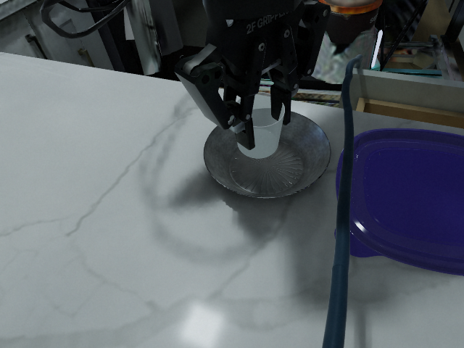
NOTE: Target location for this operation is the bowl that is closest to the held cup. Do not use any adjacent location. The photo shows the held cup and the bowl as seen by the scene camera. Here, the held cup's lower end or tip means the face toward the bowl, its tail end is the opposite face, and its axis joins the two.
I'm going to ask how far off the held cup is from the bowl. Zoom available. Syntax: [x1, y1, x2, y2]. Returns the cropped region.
[170, 60, 390, 280]
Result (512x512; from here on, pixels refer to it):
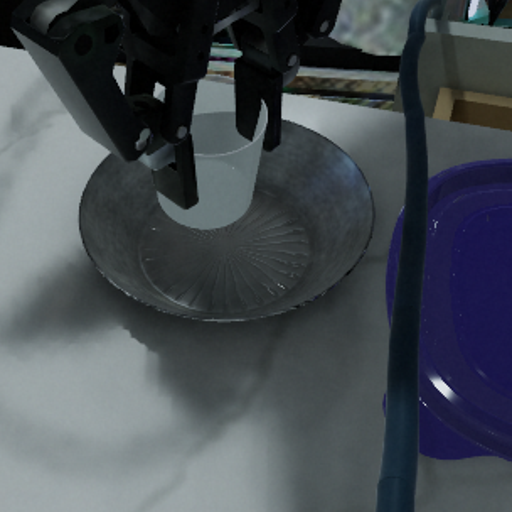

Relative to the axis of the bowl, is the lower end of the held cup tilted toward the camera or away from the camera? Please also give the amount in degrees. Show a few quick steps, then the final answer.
If it were straight, the held cup would be seen about 47° from end-on
It's seen about 41° from end-on
Its tail end leans 47 - 41 = 6° toward the camera, so its lower end points away from the camera
Answer: 6 degrees away

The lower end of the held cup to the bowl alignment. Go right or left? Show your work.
Lower end at (204, 193), bowl at (223, 202)
Gap along the axis ≈ 5.2 mm
Pushed straight in, it lands at (204, 201)
Its miss has a component of 18.4 px left
Scale that way ≈ 2.19 px/mm
Offset = 18.4 / 2.19 = 8.4 mm
Answer: Right

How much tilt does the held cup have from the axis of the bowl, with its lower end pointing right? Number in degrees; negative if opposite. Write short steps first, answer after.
Lower end at (204, 193)
30 mm back along its center line: (207, 146)
If it were straight, that would be at (202, 141)
The difference has a component of 4.2 px right
At about 2.37 px/mm, that's 4.2 / 2.37 = 1.8 mm
Its tail end leans asin(1.8 / 30) = 3° that way, so its lower end points left
Answer: -3

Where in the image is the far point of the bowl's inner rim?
(220, 113)

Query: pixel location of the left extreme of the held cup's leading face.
(157, 192)

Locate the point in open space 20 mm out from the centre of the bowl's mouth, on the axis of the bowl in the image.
(223, 169)

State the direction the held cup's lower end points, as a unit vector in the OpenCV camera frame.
[0.03, 0.58, 0.82]

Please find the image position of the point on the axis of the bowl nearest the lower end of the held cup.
(223, 193)

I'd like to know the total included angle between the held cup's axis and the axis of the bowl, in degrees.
7

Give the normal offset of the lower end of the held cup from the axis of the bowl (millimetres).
8.5
